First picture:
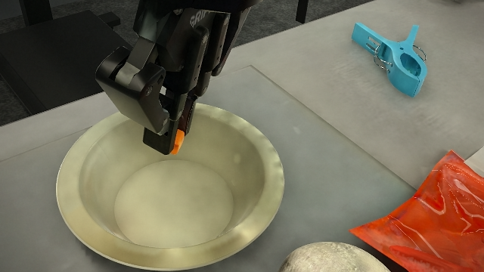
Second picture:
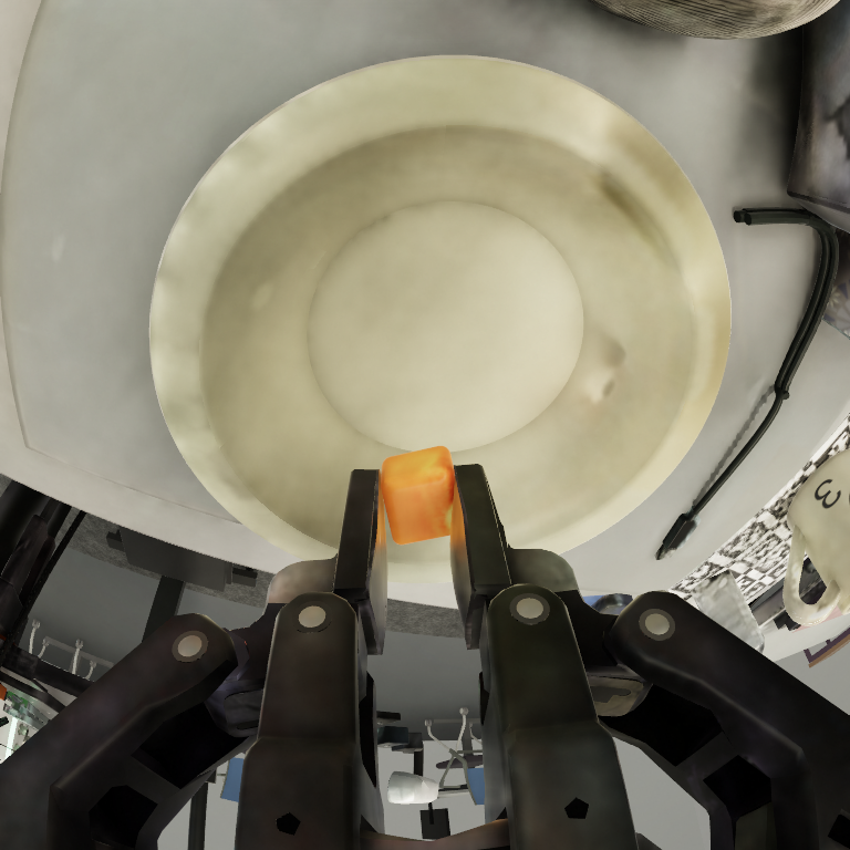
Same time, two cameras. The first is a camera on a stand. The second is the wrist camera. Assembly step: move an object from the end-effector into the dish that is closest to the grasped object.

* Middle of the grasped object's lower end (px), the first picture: (166, 144)
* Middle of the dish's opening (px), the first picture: (173, 170)
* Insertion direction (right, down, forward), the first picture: [-0.08, 0.73, 0.68]
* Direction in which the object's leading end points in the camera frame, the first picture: [-0.16, 0.72, 0.68]
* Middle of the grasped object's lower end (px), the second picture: (420, 480)
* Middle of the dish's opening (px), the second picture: (466, 413)
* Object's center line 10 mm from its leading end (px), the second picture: (422, 509)
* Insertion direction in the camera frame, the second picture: [-0.08, -0.61, 0.79]
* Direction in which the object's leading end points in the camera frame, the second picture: [-0.05, -0.55, 0.83]
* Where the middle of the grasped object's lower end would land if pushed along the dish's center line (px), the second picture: (417, 456)
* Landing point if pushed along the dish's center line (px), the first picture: (167, 153)
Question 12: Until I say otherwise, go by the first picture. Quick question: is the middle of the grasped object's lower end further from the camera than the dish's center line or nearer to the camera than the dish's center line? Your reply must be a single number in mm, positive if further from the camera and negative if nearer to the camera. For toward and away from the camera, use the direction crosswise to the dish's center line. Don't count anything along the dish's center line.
17.5
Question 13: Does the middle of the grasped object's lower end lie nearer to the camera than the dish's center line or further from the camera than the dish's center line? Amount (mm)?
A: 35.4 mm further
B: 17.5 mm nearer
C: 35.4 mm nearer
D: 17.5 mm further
D
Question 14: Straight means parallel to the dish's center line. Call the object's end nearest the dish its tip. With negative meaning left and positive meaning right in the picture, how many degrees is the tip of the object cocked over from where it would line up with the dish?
-5°
